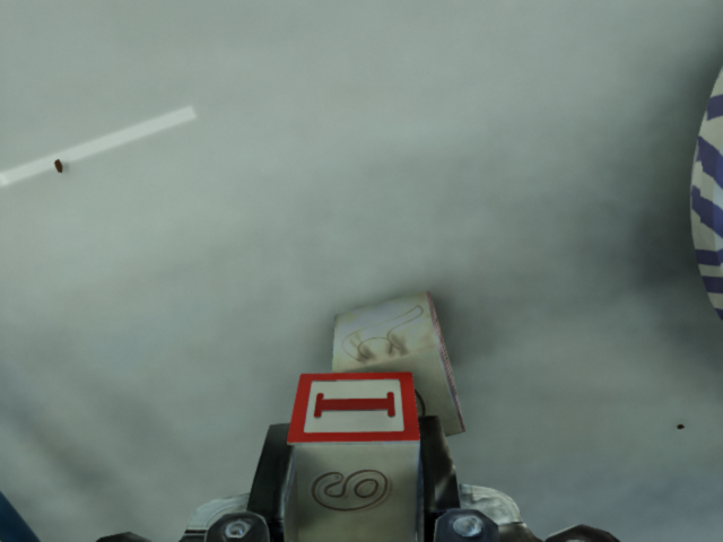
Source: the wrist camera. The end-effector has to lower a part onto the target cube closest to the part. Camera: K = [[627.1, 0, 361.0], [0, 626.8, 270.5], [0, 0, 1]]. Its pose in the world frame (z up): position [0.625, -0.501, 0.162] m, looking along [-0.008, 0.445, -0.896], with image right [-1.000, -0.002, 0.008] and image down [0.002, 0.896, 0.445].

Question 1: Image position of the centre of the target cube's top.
x=400, y=404
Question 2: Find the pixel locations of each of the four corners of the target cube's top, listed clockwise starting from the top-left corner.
x=330, y=373, x=441, y=346, x=466, y=433, x=363, y=457
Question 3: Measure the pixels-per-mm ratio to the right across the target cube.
3.7
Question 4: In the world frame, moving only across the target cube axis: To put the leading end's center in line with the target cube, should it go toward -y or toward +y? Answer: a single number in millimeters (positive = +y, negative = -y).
-3.5
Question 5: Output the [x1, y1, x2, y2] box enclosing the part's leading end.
[300, 371, 412, 466]
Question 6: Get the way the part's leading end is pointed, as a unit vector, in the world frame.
[-0.01, 0.08, -1.00]
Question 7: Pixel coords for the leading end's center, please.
x=356, y=420
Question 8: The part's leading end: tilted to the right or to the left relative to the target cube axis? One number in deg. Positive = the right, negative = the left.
0
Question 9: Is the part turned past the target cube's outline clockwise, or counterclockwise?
clockwise
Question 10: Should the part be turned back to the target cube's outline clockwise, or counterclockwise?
counterclockwise
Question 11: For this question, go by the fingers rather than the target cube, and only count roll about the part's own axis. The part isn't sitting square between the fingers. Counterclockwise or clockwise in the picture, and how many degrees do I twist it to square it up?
Counterclockwise, 2°
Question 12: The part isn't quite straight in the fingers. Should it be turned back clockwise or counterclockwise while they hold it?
It should be turned back counterclockwise, 2 degrees.
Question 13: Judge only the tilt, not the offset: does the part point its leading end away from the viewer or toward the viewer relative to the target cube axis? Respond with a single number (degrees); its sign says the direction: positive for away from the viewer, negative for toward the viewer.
5
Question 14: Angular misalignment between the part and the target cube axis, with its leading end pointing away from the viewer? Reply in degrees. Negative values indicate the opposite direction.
5
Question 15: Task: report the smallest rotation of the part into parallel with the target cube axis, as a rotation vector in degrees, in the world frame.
[-5, 0, 0]
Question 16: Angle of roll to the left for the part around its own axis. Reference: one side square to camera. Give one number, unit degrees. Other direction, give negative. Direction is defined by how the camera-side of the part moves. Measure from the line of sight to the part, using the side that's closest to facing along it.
1
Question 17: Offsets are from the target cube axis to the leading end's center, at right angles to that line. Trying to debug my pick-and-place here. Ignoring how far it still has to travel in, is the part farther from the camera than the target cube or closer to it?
Farther
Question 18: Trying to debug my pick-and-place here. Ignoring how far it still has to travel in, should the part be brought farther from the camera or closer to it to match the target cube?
Closer
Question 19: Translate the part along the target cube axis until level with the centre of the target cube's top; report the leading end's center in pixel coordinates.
x=356, y=414
